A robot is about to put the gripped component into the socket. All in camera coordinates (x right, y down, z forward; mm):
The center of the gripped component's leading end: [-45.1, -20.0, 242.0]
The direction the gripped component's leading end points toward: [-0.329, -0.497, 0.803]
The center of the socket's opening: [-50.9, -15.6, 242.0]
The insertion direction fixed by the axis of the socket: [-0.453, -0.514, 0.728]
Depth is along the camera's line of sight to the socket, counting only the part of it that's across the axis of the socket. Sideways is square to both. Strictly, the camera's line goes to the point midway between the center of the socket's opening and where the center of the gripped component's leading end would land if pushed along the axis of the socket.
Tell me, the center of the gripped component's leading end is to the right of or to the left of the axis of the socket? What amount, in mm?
7.2 mm right
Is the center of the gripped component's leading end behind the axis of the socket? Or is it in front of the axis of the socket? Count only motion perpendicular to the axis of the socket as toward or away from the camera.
In front
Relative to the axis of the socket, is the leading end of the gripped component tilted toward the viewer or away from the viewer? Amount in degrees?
6° away
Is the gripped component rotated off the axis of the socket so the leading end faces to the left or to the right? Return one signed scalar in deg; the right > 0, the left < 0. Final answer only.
+6
